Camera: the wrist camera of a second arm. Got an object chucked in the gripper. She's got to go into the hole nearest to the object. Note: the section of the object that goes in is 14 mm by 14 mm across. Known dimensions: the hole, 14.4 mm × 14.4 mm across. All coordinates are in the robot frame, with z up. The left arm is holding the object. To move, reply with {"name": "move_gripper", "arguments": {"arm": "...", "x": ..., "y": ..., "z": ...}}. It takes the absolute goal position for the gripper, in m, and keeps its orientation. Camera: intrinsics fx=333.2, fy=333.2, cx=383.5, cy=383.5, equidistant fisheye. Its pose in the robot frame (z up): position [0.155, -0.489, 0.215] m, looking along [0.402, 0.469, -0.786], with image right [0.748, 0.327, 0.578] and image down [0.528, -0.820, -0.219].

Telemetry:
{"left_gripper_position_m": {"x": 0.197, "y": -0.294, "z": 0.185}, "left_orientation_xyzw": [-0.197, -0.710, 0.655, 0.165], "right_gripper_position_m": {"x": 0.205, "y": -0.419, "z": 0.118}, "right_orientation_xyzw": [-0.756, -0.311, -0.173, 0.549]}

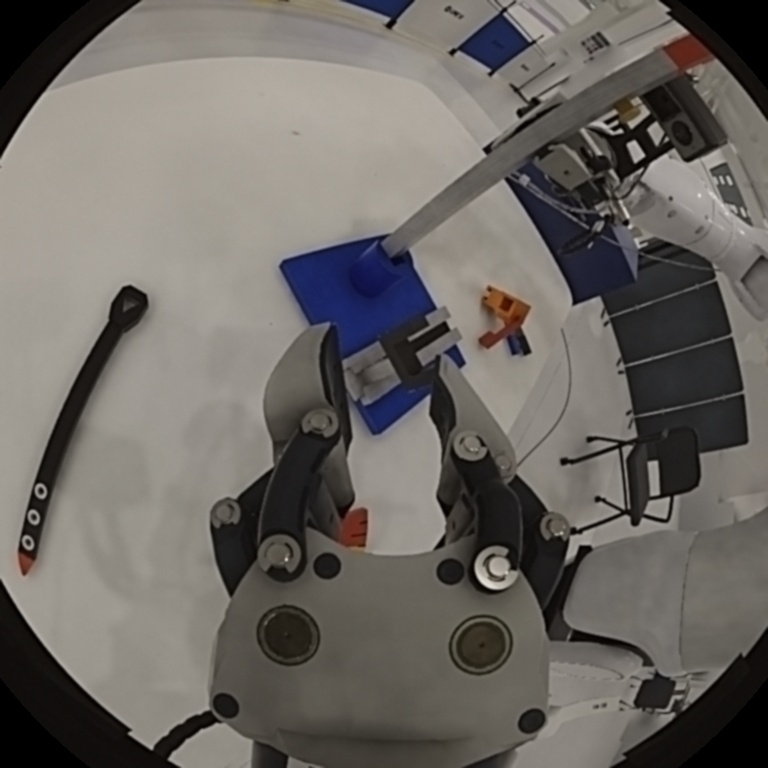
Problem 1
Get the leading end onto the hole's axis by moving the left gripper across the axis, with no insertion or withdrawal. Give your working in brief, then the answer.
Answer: Now at {"x": 0.197, "y": -0.294, "z": 0.185}
Move by {"x": 0.006, "y": 0.000, "z": 0.000}
x: 0.197 + 0.006 = 0.203
y: -0.294 + 0.000 = -0.294
z: 0.185 + 0.000 = 0.185
Answer: {"name": "move_gripper", "arguments": {"arm": "left", "x": 0.203, "y": -0.294, "z": 0.185}}
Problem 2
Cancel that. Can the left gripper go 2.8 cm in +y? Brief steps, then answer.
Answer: Now at {"x": 0.197, "y": -0.294, "z": 0.185}
Move by {"x": 0.000, "y": 0.028, "z": 0.000}
x: 0.197 + 0.000 = 0.197
y: -0.294 + 0.028 = -0.266
z: 0.185 + 0.000 = 0.185
Answer: {"name": "move_gripper", "arguments": {"arm": "left", "x": 0.197, "y": -0.266, "z": 0.185}}
